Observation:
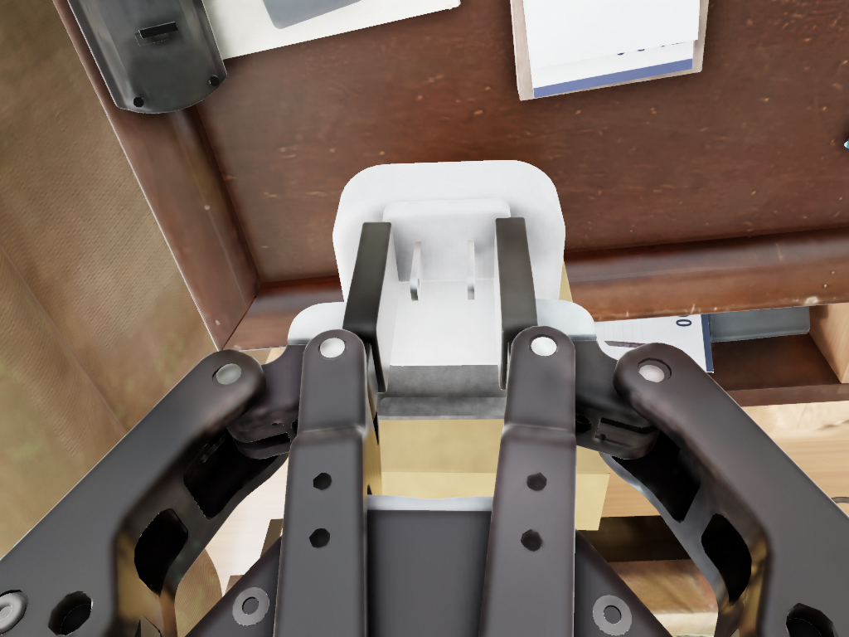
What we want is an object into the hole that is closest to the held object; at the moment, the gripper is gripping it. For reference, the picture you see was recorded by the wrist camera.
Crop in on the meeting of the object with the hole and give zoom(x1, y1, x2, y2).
zoom(120, 90, 610, 580)
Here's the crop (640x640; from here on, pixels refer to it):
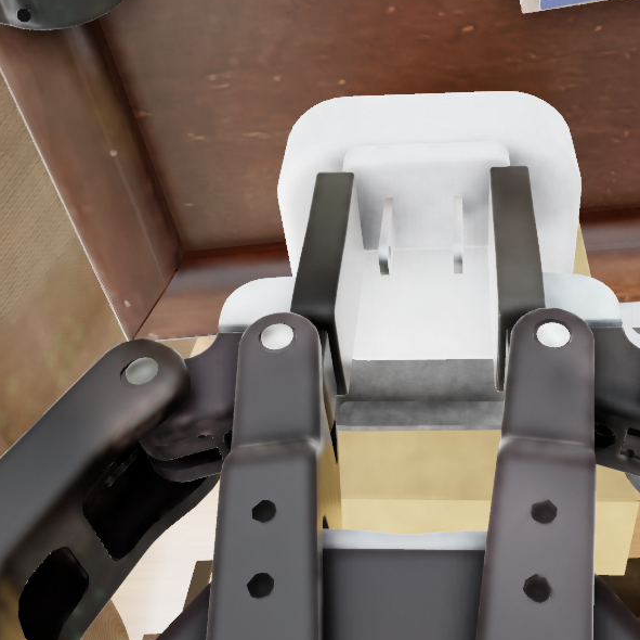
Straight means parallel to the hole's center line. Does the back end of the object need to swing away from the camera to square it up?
Yes
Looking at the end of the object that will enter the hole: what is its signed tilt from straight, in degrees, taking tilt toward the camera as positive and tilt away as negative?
-6°
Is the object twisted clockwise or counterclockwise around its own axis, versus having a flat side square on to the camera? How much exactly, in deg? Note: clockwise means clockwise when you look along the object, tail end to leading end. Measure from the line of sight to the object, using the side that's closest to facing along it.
Clockwise, 3°
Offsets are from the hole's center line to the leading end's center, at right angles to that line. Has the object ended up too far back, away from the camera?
No
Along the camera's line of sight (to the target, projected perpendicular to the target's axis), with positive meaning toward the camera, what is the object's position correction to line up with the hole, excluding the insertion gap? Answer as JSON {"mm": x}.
{"mm": -11.9}
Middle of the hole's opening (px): (445, 390)
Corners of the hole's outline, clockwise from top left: (334, 358), (559, 357), (569, 426), (322, 425)
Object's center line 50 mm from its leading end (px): (425, 159)
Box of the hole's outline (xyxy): [322, 357, 569, 426]
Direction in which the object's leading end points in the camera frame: [0.06, 0.71, 0.71]
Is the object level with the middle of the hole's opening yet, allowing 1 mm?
No
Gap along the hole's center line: 32.5 mm
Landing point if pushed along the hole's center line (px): (437, 422)
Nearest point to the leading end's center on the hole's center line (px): (443, 299)
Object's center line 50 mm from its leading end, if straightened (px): (427, 145)
